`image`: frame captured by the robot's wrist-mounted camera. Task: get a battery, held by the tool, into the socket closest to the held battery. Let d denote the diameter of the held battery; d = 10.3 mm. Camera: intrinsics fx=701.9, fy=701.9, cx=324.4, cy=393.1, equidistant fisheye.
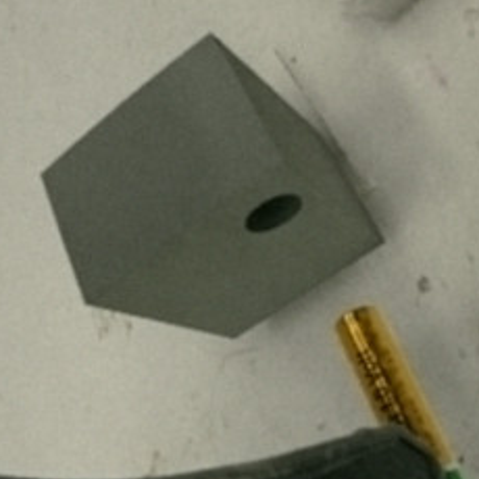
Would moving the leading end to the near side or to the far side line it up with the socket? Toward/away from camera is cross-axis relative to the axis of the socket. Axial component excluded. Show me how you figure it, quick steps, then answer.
Leading end at (355, 319), socket at (273, 213)
Gap along the axis ≈ 27.6 mm
Pushed straight in, it lands at (297, 209)
Its miss has a component of 7.2 px to the far side
Scale that way ≈ 2.19 px/mm
Offset = 7.2 / 2.19 = 3.3 mm
Answer: Near side

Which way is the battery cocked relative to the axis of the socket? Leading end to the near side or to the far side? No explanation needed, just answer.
Far side

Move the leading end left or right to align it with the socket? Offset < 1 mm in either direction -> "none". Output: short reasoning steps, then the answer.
Leading end at (355, 319), socket at (273, 213)
Gap along the axis ≈ 27.6 mm
Pushed straight in, it lands at (297, 209)
Its miss has a component of 22.9 px right
Scale that way ≈ 4.8 px/mm
Offset = 22.9 / 4.8 = 4.8 mm
Answer: Left

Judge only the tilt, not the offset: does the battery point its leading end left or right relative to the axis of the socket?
Right

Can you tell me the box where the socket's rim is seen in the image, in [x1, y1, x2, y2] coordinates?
[244, 194, 302, 232]

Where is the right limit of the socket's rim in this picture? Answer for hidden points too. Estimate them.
(301, 199)

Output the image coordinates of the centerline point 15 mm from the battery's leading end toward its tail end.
(387, 383)

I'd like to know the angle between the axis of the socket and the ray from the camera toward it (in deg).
62

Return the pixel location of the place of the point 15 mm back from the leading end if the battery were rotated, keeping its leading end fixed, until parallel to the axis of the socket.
(390, 386)

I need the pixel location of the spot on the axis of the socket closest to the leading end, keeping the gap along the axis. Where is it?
(331, 326)

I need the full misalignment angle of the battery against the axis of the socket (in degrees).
10
